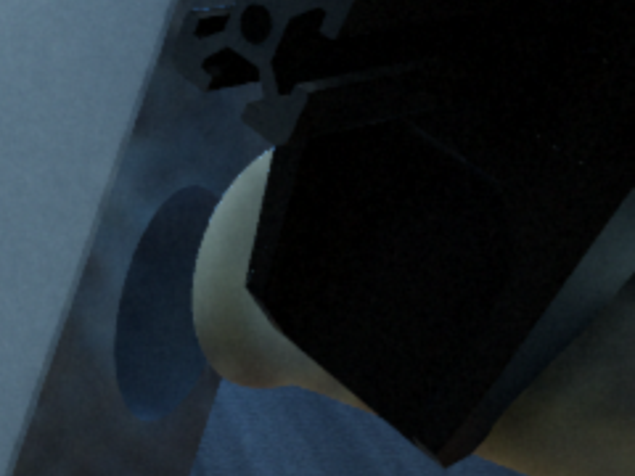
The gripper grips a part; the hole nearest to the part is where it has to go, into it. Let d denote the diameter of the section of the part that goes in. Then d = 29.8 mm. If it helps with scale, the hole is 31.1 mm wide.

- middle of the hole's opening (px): [176, 305]
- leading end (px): [279, 267]
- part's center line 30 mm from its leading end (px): [532, 336]
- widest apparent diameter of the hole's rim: 241 px
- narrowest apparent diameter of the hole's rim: 103 px
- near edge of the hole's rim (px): [120, 296]
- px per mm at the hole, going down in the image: 7.7
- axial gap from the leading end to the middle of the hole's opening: 1.3 cm
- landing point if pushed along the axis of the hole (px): [180, 248]
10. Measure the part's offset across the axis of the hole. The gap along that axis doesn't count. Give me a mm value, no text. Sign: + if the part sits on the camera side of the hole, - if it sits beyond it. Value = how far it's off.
3
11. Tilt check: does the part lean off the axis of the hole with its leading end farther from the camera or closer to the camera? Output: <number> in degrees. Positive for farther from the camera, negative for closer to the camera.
+16
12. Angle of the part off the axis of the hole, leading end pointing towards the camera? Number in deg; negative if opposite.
-16
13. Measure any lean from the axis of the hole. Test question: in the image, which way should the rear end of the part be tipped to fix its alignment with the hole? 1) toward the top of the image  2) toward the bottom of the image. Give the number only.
1
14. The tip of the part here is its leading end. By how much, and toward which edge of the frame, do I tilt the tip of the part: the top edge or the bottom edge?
4° toward the bottom edge
